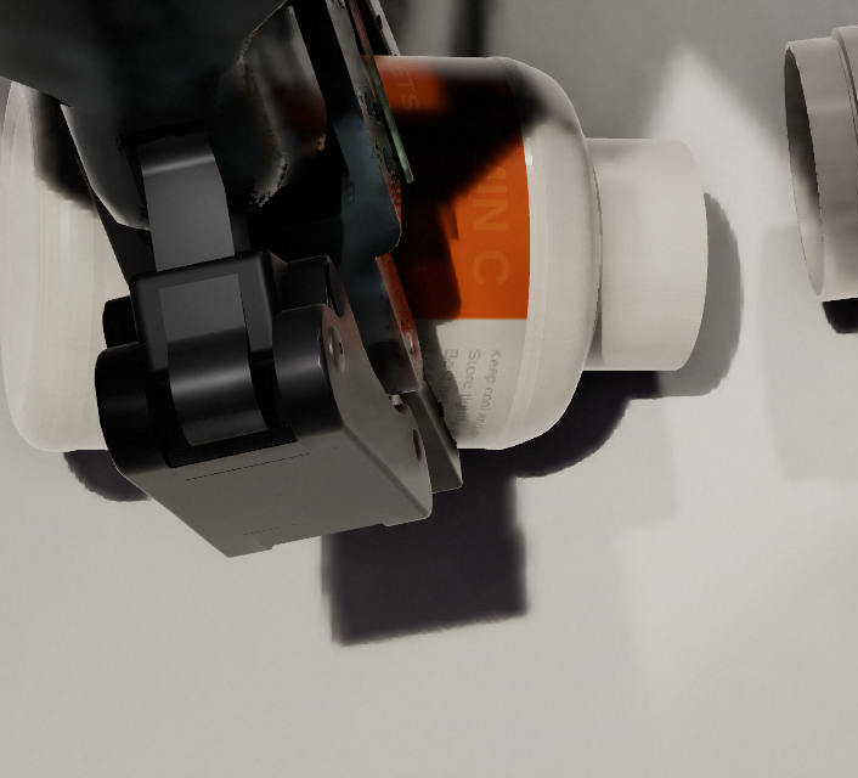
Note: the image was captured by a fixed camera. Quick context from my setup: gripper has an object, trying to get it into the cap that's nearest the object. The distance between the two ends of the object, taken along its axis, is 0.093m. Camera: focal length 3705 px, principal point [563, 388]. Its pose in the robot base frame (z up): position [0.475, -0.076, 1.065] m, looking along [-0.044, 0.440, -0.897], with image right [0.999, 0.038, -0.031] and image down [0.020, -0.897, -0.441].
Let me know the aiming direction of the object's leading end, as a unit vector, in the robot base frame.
[0.95, 0.15, -0.26]

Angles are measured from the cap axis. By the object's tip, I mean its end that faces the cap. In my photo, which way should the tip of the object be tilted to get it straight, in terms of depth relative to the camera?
Toward the camera

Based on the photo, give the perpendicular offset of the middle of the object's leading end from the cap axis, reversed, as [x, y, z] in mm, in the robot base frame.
[-1.3, 8.1, 4.6]

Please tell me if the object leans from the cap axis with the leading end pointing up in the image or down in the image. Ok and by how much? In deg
Down, 8°

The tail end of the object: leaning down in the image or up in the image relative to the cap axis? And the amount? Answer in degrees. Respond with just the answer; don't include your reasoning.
Up, 8°

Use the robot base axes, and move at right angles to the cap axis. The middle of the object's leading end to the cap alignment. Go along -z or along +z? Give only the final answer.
+z

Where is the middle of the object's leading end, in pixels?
[674, 255]

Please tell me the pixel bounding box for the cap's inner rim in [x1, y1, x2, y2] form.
[784, 48, 823, 295]

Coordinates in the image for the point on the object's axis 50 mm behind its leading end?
[328, 251]

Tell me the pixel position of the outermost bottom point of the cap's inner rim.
[818, 296]

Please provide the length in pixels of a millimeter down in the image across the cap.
7.0

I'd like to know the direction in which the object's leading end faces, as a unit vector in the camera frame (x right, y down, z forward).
[0.97, 0.00, 0.25]

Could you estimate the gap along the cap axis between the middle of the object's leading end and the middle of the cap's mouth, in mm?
19.7 mm

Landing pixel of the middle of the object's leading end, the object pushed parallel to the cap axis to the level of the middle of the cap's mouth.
[811, 237]

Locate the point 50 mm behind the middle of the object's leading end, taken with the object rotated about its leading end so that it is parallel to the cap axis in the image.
[324, 299]

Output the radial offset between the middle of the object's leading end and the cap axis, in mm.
9.4 mm

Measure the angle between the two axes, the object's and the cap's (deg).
15°
